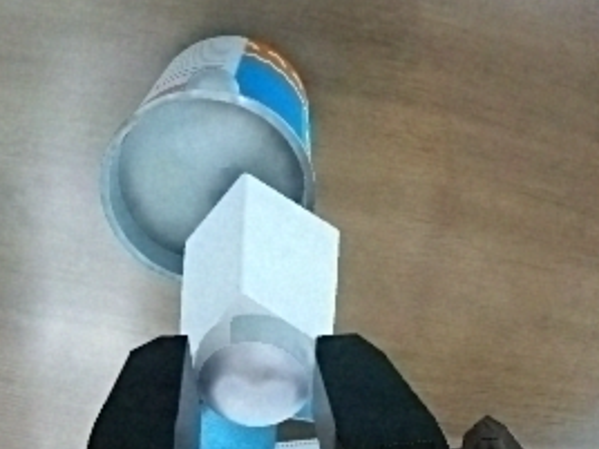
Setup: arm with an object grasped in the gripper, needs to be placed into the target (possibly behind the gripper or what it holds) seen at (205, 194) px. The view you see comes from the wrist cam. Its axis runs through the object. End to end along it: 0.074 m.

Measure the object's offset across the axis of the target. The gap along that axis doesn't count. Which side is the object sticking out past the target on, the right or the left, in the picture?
right

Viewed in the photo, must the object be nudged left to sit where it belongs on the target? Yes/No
Yes

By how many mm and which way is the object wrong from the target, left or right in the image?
19.7 mm right

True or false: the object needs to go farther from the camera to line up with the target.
False

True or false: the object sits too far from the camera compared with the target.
True

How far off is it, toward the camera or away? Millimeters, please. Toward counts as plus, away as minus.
-10.4 mm
